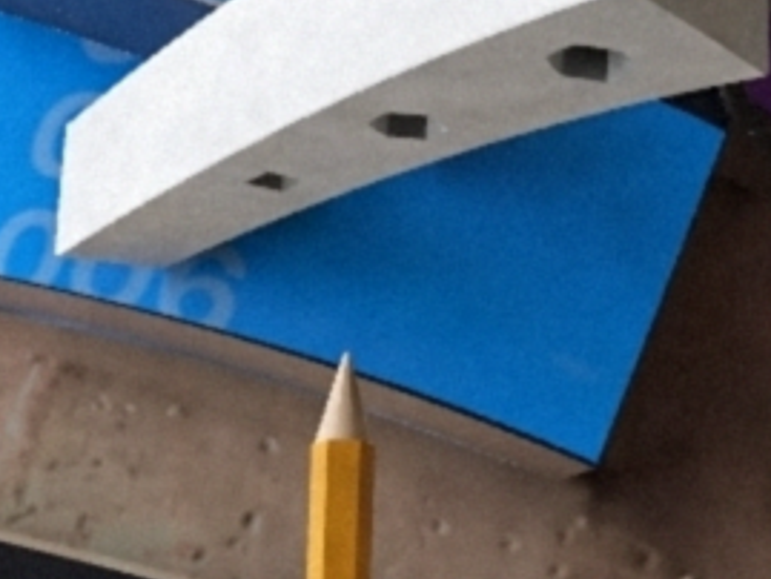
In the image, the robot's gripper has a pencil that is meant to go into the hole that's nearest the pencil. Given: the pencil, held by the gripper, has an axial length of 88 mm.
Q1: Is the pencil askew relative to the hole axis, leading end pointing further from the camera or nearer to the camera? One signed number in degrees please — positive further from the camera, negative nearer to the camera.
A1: 5
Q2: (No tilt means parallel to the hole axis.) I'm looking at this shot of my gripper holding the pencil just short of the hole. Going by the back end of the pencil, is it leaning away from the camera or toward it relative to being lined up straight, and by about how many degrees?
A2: Toward the camera, 5°
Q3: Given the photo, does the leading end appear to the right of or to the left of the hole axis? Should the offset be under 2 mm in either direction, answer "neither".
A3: left
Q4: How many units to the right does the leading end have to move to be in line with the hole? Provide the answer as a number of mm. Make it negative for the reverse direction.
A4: 5.8
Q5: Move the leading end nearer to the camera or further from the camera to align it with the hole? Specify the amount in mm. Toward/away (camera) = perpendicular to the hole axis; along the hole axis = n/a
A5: further, 9.6 mm
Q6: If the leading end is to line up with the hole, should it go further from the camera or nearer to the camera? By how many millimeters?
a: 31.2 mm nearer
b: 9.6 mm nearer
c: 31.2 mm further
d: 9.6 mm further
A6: d
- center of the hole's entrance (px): [407, 126]
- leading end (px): [347, 352]
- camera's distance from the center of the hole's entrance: 15.9 cm
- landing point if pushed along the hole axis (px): [363, 96]
